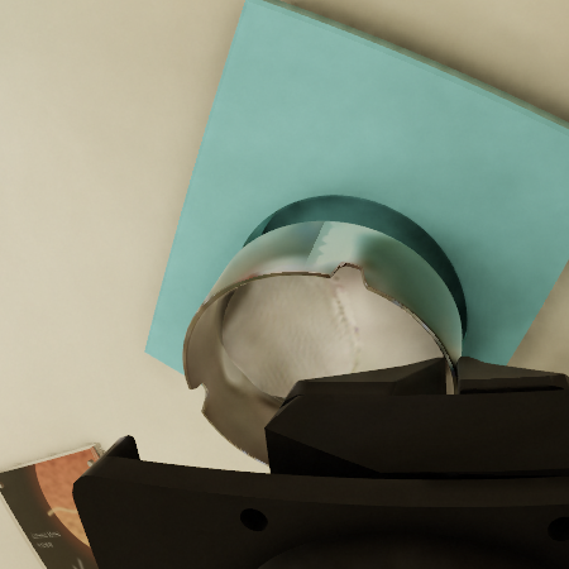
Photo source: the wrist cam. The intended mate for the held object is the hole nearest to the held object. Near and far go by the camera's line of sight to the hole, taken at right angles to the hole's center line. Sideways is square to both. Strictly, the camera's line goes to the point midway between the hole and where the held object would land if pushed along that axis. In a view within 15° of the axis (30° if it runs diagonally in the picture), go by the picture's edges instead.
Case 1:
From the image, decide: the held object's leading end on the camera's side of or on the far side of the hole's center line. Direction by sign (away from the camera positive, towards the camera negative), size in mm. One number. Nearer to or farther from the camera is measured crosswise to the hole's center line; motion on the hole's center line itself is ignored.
0.4

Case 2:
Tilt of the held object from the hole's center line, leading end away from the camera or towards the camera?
Towards

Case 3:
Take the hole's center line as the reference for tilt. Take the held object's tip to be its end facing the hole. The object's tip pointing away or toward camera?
toward

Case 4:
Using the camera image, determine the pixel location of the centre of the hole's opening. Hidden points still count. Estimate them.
x=343, y=315

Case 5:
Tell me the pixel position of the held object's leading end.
x=335, y=331

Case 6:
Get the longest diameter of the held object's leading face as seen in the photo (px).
246

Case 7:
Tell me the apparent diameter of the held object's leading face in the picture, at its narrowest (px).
195

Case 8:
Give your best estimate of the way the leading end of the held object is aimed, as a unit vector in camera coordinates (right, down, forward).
[0.25, -0.45, 0.86]

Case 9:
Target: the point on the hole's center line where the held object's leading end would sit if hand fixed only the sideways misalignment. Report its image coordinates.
x=334, y=329

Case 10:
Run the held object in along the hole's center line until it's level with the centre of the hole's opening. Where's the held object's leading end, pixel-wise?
x=344, y=317
